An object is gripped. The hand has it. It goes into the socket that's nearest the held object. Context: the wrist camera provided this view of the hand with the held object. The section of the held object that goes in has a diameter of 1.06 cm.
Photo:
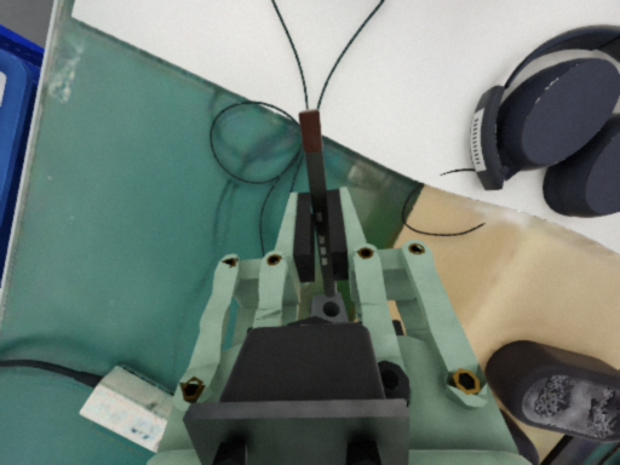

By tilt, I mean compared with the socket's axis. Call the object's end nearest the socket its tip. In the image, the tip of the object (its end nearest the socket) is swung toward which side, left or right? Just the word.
right
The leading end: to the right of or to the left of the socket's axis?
Left
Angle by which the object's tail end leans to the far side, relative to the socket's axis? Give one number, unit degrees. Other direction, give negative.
4.3
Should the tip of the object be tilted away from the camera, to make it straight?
Yes
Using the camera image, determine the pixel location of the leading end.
(330, 293)
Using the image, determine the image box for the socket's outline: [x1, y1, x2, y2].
[322, 301, 339, 317]
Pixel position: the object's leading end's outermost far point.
(331, 288)
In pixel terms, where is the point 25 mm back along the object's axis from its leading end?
(327, 270)
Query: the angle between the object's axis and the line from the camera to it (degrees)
42.1
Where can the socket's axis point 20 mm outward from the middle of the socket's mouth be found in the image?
(334, 295)
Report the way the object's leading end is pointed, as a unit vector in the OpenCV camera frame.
[0.13, 0.83, 0.55]
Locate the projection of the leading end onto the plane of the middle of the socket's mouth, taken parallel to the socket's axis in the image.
(327, 308)
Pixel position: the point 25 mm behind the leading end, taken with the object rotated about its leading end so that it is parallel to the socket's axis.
(334, 273)
